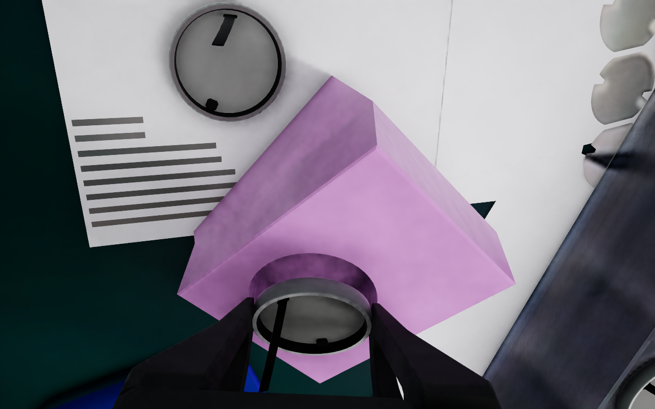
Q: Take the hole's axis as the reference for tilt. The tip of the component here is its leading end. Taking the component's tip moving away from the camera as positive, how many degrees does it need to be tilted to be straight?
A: 7°
